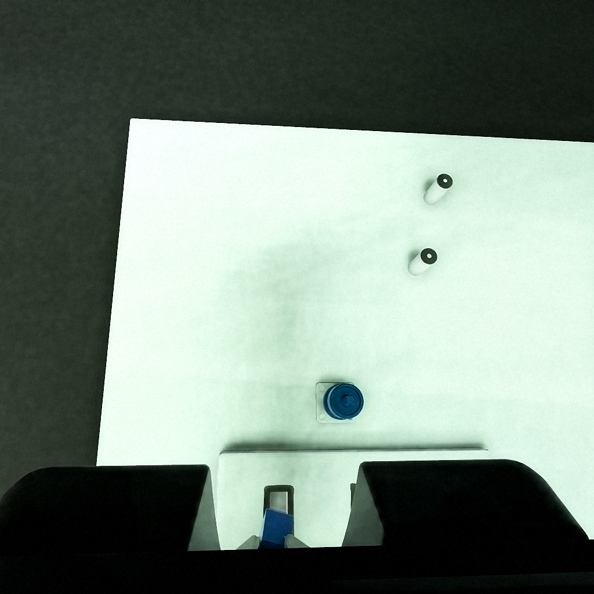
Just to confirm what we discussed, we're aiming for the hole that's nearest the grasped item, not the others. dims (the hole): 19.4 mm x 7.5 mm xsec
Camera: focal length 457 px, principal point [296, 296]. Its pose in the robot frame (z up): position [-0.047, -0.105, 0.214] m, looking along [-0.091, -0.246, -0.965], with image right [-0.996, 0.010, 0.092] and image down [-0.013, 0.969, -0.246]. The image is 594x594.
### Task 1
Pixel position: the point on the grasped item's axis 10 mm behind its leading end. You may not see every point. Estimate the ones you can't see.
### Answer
[271, 545]
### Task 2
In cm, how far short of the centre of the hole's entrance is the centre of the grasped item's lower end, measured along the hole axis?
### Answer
Can't tell exactly from nearly end-on: probably 0.8 to 2.9 cm. A side view would settle it.
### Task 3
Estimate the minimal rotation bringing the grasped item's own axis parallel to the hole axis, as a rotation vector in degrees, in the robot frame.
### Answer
[0, -1, 0]
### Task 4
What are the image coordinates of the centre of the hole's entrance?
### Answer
[278, 517]
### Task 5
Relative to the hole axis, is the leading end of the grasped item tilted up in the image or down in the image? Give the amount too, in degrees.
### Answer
0°
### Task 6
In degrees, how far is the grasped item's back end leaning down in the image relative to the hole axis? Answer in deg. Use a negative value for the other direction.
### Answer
0
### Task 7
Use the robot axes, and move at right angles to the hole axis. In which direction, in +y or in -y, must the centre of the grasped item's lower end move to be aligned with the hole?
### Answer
-y
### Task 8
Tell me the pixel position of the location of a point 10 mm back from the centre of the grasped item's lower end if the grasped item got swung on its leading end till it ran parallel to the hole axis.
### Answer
[271, 545]
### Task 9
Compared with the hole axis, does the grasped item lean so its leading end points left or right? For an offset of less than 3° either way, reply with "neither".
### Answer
neither
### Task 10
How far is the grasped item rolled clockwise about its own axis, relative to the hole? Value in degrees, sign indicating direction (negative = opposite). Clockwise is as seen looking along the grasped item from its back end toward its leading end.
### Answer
+15
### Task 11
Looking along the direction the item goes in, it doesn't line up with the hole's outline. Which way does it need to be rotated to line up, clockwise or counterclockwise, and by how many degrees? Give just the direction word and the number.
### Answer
counterclockwise 15
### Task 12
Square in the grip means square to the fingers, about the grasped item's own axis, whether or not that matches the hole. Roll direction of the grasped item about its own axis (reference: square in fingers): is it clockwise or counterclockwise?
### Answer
Clockwise
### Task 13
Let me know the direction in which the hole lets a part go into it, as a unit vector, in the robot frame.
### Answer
[0.00, 0.00, -1.00]
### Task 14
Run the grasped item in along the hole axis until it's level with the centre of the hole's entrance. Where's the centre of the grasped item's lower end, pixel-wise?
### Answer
[268, 524]
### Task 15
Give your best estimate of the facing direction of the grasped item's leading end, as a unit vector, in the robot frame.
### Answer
[-0.02, -0.01, -1.00]
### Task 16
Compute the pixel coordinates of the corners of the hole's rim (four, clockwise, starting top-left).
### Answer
[269, 491], [288, 491], [288, 544], [269, 544]
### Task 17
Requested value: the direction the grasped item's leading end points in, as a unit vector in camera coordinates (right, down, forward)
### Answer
[-0.07, 0.24, 0.97]
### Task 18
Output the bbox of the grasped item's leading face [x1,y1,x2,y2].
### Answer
[254, 507, 286, 568]
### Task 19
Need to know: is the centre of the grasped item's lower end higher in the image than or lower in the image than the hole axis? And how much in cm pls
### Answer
0.2 cm lower
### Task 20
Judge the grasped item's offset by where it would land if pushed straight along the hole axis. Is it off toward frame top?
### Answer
No
